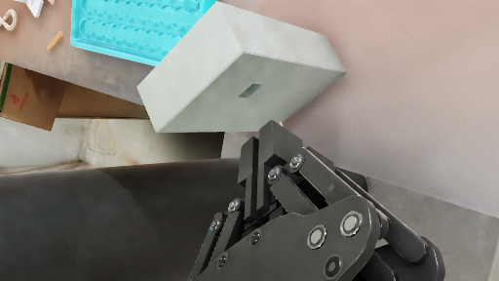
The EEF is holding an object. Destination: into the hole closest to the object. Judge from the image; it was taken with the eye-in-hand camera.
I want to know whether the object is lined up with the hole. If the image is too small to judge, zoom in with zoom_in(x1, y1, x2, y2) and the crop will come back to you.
zoom_in(210, 60, 310, 160)
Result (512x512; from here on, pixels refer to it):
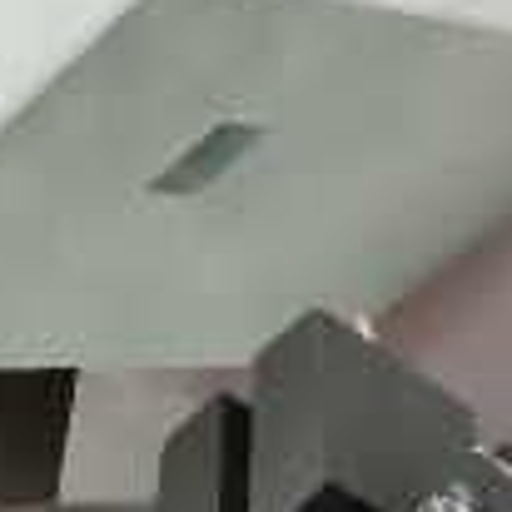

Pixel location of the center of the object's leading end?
[343, 329]

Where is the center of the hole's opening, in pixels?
[208, 159]

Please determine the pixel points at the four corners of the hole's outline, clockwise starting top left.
[142, 191], [222, 121], [274, 127], [194, 195]

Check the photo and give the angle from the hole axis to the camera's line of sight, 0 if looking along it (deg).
67 degrees

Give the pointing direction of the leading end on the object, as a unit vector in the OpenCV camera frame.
[-0.17, -0.79, 0.59]

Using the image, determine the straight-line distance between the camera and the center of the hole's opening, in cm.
18.5 cm

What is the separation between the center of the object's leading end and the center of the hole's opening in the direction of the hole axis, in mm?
15 mm

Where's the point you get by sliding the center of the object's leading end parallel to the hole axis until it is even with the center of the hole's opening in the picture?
[260, 168]

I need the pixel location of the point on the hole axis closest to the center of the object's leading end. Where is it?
[293, 325]

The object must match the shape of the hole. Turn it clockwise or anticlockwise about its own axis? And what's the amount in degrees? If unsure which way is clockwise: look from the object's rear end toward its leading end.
Hard to tell from this view: somewhere between 5 degrees clockwise and 39 degrees anticlockwise. I'd look again from closer, or from another side.

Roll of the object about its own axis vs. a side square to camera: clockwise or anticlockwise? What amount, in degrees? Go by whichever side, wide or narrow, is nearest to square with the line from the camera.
Hard to tell from this view: probably between 13 degrees anticlockwise and 56 degrees anticlockwise. I'd look again from closer, or from another side.

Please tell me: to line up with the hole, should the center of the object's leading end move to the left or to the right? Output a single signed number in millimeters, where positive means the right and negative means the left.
-3

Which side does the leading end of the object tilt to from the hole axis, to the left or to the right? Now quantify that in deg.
Right, 10 degrees

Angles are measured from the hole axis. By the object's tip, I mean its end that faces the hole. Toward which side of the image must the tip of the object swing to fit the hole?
Left

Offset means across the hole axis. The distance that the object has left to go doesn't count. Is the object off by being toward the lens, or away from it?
Away from the lens, 7 mm.

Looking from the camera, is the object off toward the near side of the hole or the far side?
Far side

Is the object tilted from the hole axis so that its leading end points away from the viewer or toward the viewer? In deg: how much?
Away, 20 degrees

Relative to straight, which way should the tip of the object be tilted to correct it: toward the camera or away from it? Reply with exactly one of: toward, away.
toward
